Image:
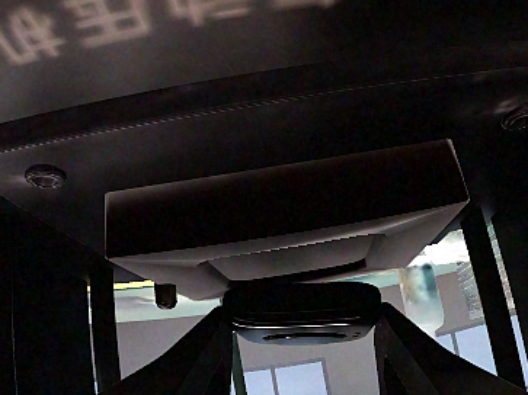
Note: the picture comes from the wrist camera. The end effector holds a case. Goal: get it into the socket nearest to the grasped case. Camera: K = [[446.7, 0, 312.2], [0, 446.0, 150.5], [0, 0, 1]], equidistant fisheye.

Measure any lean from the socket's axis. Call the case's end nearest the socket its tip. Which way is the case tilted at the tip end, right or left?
Right
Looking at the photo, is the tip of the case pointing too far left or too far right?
It's pointing too far right.
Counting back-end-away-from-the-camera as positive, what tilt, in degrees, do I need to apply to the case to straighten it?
5.1 degrees
